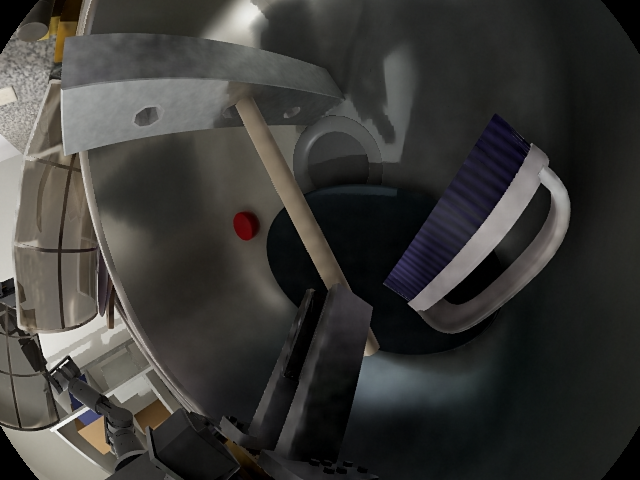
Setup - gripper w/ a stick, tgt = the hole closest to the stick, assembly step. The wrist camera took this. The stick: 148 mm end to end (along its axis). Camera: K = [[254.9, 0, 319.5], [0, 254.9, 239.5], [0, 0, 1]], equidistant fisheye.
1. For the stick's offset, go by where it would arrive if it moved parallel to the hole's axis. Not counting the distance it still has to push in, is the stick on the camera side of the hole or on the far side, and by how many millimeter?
On the camera side, 3.9 mm.

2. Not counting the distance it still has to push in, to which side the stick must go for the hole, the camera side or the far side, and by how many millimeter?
To the far side, 3.9 mm.

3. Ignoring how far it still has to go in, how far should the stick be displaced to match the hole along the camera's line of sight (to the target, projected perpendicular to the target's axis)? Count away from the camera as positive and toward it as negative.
+3.9 mm

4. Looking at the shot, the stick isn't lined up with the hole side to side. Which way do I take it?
Left

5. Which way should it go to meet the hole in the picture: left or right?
Left
